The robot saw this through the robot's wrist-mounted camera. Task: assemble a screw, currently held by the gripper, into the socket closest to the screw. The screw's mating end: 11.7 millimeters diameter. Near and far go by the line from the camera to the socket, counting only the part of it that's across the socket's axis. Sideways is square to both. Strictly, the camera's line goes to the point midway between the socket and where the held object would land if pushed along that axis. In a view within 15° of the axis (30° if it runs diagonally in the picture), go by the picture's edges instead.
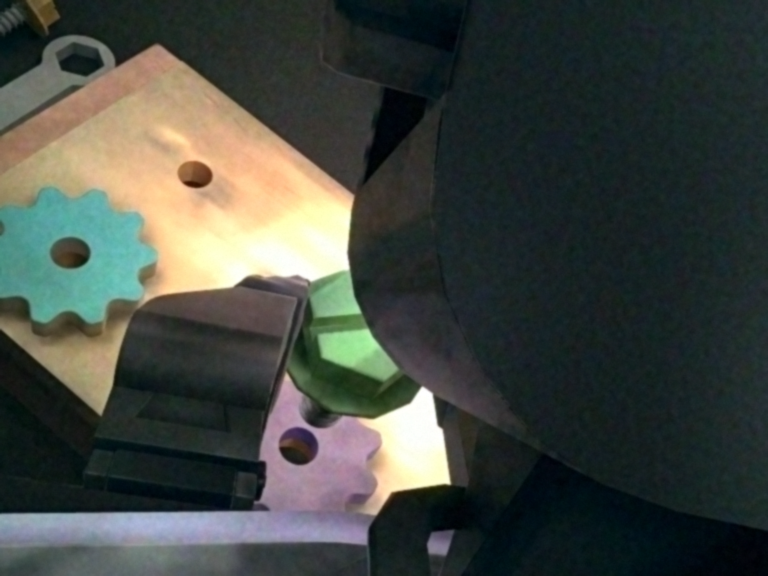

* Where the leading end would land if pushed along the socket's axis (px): (292, 457)
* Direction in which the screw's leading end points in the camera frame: [-0.24, 0.44, 0.86]
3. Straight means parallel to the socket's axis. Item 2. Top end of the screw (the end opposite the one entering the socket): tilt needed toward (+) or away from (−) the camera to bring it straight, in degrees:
-6.3°
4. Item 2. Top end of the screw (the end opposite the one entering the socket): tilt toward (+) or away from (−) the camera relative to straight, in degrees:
6.3°
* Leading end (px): (318, 408)
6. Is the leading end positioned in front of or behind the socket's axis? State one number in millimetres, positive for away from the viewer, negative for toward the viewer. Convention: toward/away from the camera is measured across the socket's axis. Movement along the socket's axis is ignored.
-4.2
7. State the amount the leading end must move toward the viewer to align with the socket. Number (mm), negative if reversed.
-4.2
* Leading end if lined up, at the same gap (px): (324, 396)
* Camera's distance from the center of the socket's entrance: 27.4 cm
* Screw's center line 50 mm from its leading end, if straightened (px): (366, 314)
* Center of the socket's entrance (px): (298, 445)
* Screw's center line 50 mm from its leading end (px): (359, 334)
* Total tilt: 6.3°
